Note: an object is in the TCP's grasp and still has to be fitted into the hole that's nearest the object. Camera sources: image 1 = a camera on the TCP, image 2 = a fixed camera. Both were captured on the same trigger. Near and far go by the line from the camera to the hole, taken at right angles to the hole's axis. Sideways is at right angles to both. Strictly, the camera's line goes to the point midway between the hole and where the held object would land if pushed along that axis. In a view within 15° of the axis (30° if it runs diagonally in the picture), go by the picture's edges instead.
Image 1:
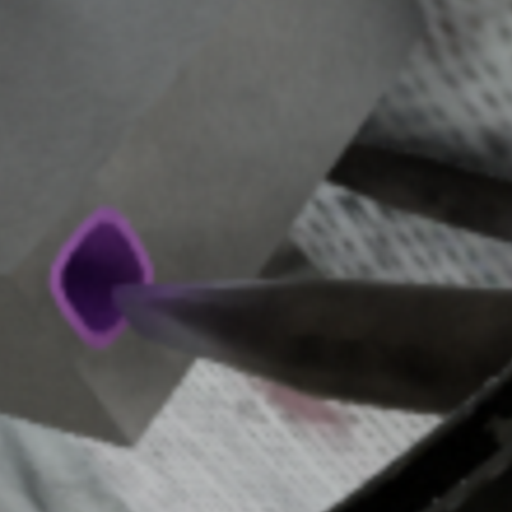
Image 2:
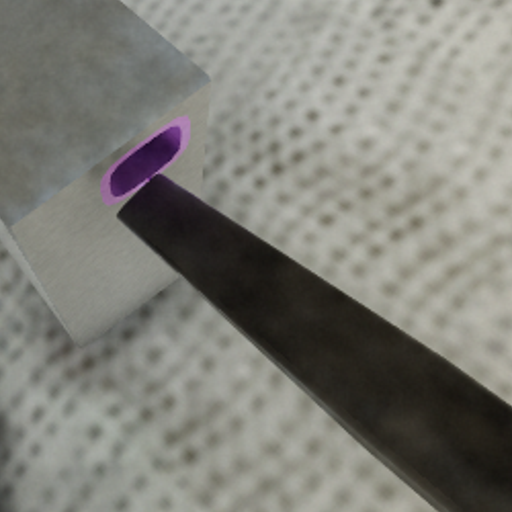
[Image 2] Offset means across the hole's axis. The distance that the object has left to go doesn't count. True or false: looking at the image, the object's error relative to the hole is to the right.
False

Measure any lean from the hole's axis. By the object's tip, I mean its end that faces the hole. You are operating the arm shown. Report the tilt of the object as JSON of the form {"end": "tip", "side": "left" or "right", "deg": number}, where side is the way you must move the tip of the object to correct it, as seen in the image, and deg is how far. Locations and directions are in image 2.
{"end": "tip", "side": "right", "deg": 9}

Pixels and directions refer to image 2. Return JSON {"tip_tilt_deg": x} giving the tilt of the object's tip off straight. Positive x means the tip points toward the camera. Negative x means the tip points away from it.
{"tip_tilt_deg": -3}
